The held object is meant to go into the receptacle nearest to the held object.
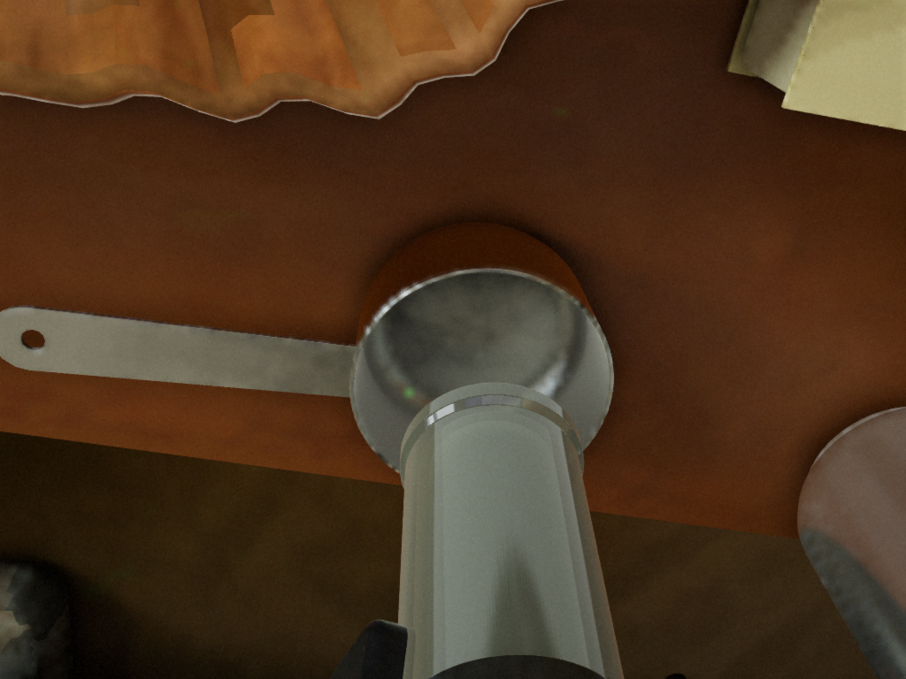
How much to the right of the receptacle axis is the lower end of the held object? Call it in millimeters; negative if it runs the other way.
0
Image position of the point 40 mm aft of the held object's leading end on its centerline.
(504, 631)
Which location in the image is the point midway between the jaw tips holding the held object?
(480, 674)
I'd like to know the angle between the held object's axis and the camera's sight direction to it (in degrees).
39 degrees
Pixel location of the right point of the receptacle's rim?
(609, 372)
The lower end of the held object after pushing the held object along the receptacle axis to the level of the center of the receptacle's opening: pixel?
(482, 390)
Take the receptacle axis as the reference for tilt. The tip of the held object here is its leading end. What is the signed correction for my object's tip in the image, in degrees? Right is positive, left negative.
-2°
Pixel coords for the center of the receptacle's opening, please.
(482, 389)
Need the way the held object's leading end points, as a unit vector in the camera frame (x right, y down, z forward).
[-0.01, -0.53, 0.85]
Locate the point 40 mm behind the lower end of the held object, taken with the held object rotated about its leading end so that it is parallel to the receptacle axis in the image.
(512, 617)
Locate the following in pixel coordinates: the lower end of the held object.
(490, 455)
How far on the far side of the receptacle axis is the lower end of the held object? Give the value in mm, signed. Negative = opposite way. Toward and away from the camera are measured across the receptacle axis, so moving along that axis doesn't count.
0
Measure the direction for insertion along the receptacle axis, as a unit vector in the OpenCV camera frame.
[-0.04, -0.47, 0.88]
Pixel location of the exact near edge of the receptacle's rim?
(466, 273)
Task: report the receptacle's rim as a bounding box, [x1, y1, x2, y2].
[353, 272, 609, 492]
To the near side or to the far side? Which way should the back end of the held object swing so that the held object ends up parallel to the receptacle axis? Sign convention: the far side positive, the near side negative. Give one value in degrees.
-4
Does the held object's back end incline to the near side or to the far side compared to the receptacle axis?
far side
